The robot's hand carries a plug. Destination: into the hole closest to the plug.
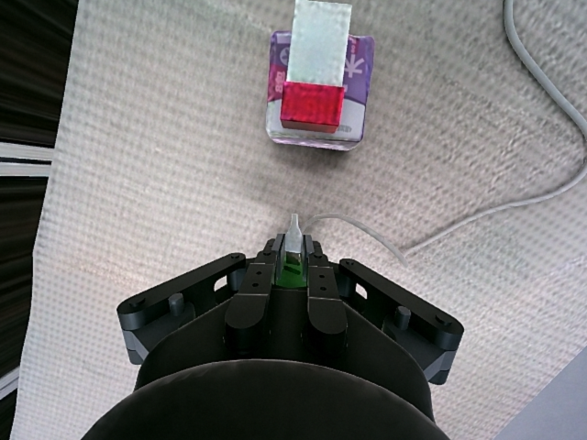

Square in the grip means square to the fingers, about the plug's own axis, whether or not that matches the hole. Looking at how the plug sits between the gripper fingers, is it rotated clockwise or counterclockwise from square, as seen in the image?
Clockwise

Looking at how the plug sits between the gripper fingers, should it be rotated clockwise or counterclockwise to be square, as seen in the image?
Counterclockwise

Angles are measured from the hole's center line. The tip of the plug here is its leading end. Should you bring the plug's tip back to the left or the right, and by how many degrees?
The left, 14°
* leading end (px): [293, 263]
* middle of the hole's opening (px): [291, 270]
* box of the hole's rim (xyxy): [282, 265, 300, 274]
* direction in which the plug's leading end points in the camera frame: [-0.03, 0.98, 0.20]
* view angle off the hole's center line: 63 deg

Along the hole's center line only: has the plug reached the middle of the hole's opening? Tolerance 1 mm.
no
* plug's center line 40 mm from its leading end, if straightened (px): [306, 220]
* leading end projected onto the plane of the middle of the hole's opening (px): [291, 268]
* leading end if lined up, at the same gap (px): [293, 264]
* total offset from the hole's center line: 2 mm
